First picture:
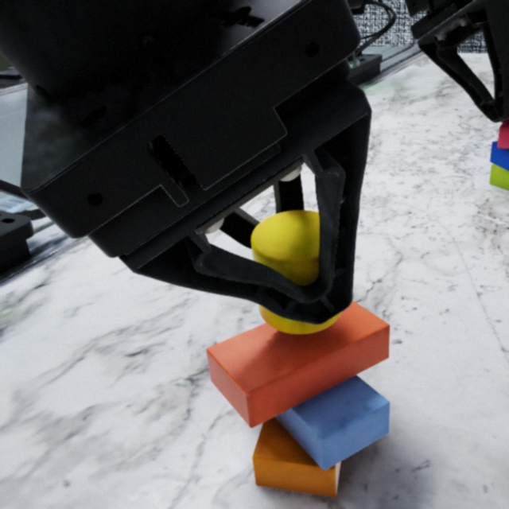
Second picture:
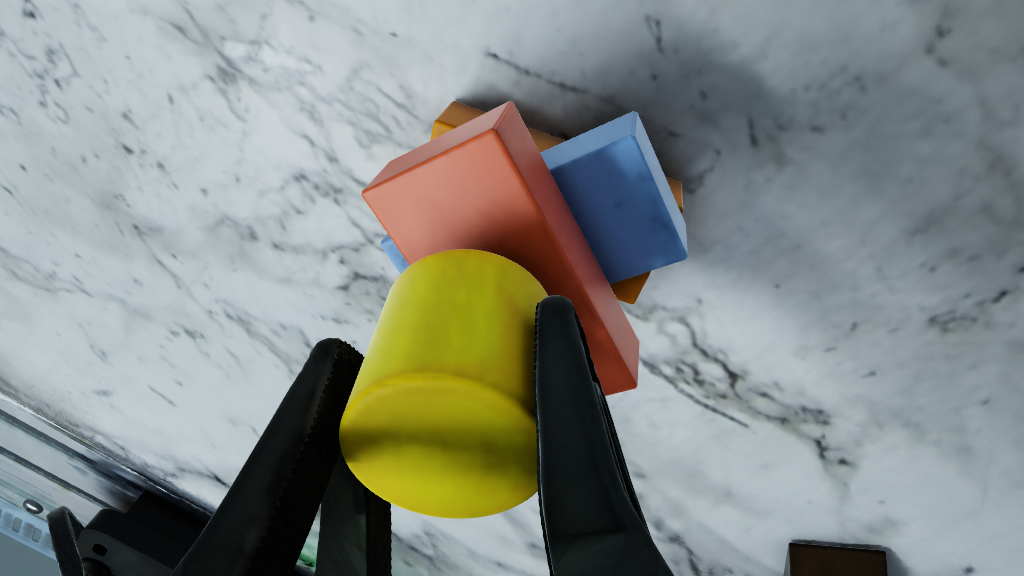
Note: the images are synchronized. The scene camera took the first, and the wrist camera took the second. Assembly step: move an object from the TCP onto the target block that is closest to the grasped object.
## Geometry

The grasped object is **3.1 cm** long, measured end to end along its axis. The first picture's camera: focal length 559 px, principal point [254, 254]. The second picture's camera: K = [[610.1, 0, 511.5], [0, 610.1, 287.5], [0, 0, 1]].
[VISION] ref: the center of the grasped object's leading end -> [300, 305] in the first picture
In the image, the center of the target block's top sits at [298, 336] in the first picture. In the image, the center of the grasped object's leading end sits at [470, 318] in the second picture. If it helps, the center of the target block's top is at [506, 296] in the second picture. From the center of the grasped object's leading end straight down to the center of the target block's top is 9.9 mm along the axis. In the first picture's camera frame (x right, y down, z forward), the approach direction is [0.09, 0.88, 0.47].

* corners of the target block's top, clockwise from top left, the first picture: [204, 348], [339, 290], [391, 324], [246, 394]
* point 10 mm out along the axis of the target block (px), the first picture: [297, 312]
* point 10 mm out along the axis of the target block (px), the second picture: [494, 328]
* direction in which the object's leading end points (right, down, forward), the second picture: [0.05, -0.57, 0.82]
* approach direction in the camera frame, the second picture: [0.20, -0.56, 0.81]
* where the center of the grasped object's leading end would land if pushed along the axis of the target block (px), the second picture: [483, 287]
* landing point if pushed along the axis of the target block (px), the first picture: [302, 328]
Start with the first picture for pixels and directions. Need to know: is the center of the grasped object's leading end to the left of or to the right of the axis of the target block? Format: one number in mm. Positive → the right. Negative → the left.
1
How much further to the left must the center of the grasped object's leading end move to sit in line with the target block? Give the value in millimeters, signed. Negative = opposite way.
1
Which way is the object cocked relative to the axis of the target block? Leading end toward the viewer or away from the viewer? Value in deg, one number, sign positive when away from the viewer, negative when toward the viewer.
8.4
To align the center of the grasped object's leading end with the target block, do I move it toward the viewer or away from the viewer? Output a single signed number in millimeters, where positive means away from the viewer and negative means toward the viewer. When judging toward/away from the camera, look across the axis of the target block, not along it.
-4
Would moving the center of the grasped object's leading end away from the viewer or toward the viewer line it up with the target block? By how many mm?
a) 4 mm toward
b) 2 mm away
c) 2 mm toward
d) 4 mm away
a
